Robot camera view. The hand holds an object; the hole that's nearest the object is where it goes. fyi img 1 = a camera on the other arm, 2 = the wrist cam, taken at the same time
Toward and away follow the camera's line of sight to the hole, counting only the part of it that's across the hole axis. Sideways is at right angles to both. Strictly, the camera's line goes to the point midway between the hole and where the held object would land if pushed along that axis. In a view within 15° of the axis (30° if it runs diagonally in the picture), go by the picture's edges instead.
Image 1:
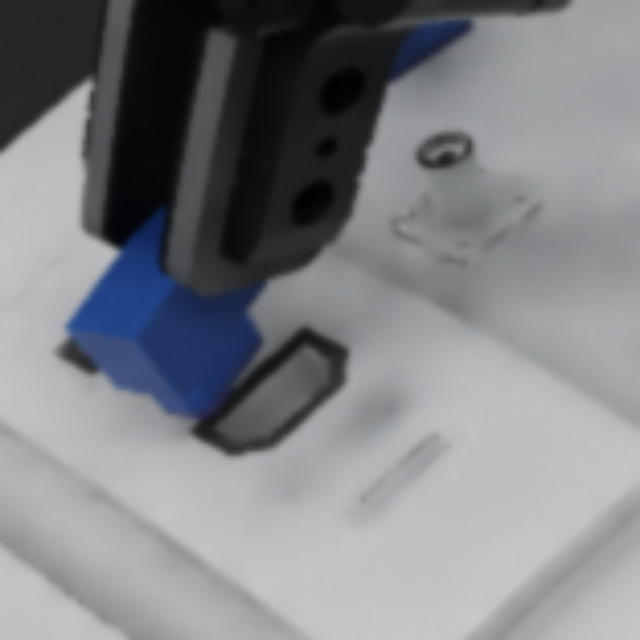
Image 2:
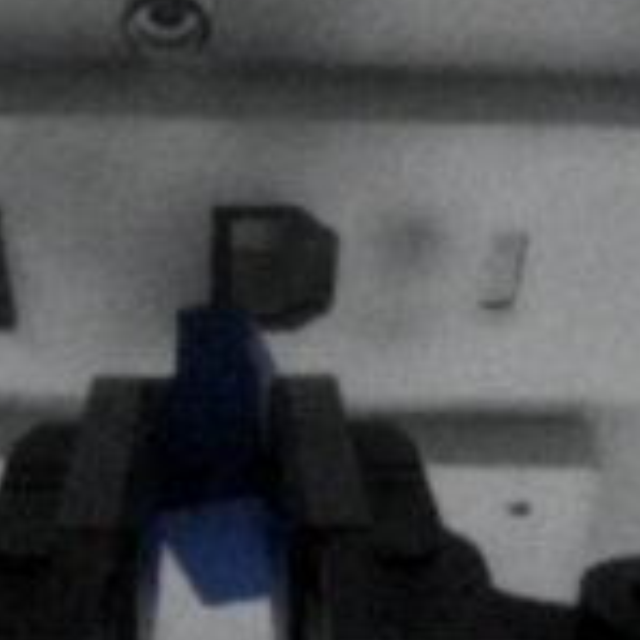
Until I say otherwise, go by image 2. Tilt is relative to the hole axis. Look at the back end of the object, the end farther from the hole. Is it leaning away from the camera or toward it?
Away
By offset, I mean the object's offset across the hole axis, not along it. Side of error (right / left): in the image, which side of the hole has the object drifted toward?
Left
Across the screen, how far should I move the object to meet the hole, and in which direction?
4.9 mm to the right
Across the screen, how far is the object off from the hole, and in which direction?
4.9 mm to the left
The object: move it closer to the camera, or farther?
Closer
